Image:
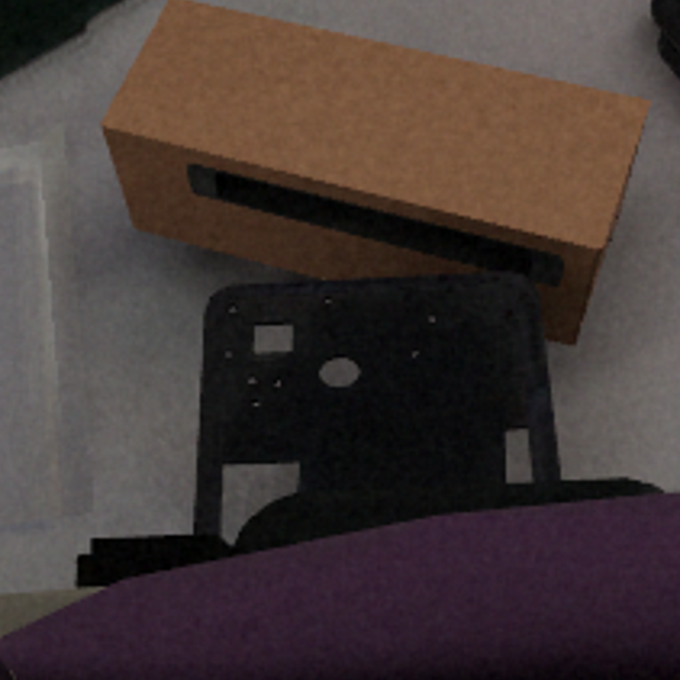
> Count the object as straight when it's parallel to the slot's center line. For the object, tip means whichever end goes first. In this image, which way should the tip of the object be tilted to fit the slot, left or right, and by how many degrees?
Right, 19 degrees
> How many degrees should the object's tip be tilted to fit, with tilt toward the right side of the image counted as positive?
19°
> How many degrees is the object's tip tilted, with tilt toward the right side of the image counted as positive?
-19°
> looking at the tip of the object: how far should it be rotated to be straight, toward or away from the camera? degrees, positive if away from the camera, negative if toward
-9°
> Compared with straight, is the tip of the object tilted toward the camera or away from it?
The tip is tilted 9° away from the camera.
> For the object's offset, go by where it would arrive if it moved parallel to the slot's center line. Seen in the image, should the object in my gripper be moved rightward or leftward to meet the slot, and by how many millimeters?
Leftward, 5.6 mm
